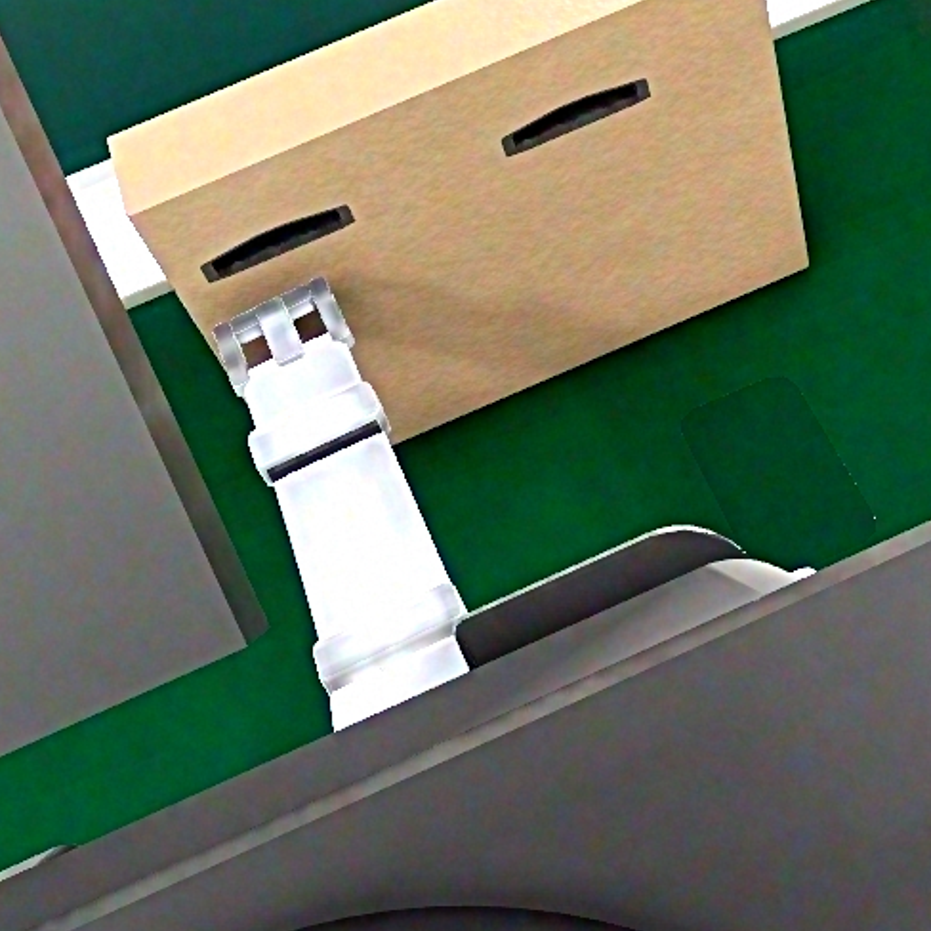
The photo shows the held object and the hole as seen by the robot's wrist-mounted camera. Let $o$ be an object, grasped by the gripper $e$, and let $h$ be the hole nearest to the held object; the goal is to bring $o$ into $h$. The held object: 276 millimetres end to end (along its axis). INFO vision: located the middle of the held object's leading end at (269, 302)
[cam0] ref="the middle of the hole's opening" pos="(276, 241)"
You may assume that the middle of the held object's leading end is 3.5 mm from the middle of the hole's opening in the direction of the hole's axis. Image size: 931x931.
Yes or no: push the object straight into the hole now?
No. Swing the object's rear end 6 deg away from the camera, pivoting on its leading end. Shift the object 4.2 mm right and 9.1 mm towards the camera. Then guide it straight in.
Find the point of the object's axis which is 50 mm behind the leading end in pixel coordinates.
(334, 496)
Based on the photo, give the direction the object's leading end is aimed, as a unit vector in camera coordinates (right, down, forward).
[-0.33, -0.64, 0.69]
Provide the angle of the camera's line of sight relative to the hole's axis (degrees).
40 deg
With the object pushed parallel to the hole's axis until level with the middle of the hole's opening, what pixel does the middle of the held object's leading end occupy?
(265, 289)
